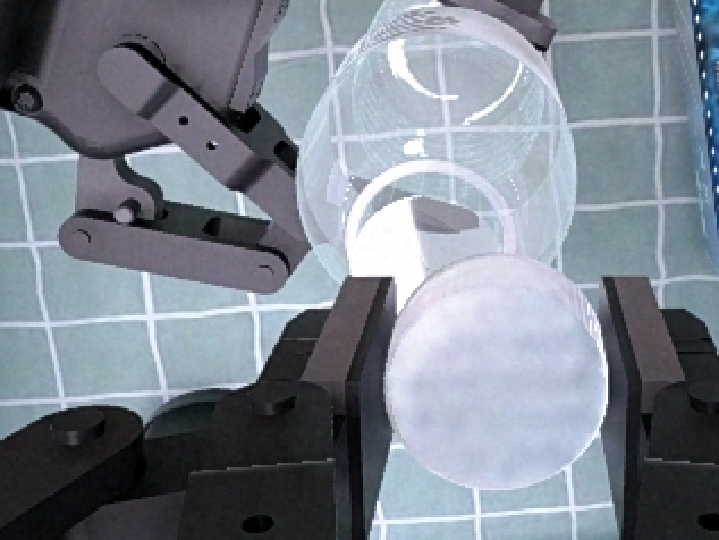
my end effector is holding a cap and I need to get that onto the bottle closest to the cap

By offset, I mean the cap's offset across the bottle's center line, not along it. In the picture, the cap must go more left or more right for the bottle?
More left
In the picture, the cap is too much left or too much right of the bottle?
Too much right
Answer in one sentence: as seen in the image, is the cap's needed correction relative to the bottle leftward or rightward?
Its needed correction is leftward.
